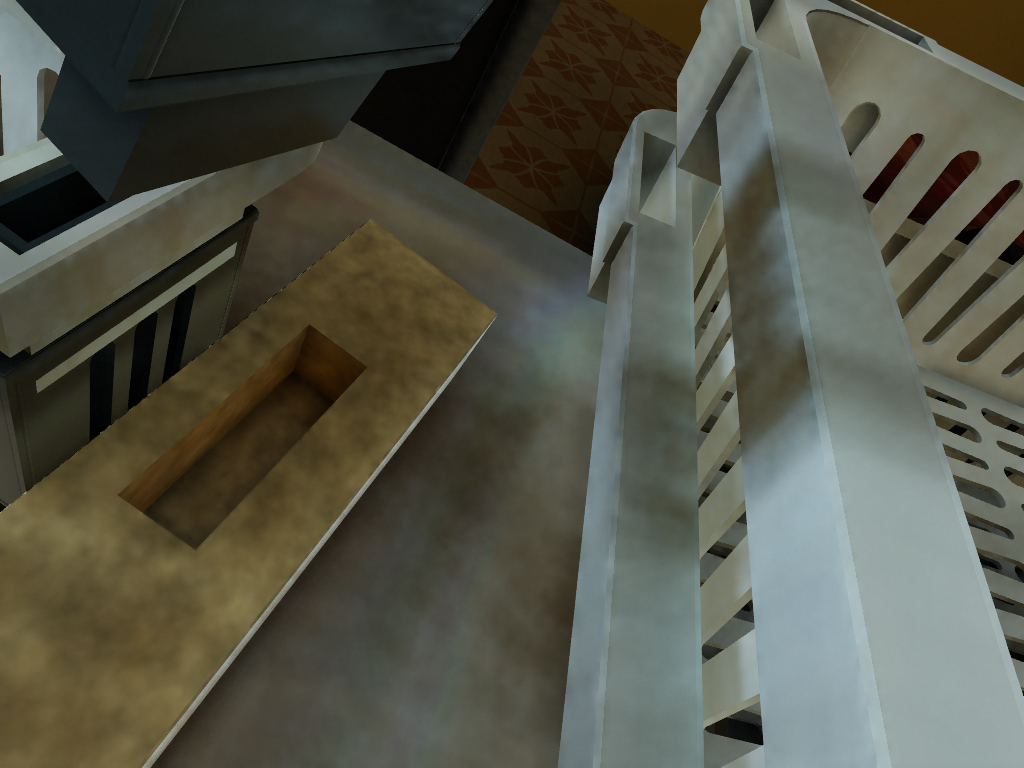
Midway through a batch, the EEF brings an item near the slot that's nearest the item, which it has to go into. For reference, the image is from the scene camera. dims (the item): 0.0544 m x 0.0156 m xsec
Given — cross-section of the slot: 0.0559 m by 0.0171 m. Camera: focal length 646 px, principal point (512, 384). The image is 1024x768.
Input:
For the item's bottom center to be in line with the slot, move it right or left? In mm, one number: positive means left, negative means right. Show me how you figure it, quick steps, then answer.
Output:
Bottom at (218, 134), slot at (260, 422)
Gap along the axis ≈ 69.2 mm
Pushed straight in, it lands at (183, 409)
Its miss has a component of 77.9 px left
Scale that way ≈ 5.28 px/mm
Offset = 77.9 / 5.28 = 14.8 mm
=> -14.8

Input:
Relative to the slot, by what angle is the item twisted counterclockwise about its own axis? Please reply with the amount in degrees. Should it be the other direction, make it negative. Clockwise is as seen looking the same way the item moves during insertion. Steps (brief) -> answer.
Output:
Across its bottom, its midline runs from (191, 104) to (243, 164)
Matched to the slot, that would run from (189, 105) to (246, 163)
So it's rolled about 5° clockwise
=> -5

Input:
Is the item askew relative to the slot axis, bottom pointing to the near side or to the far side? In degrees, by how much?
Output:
1° to the near side
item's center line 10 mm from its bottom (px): (253, 74)
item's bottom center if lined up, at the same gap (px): (338, 173)
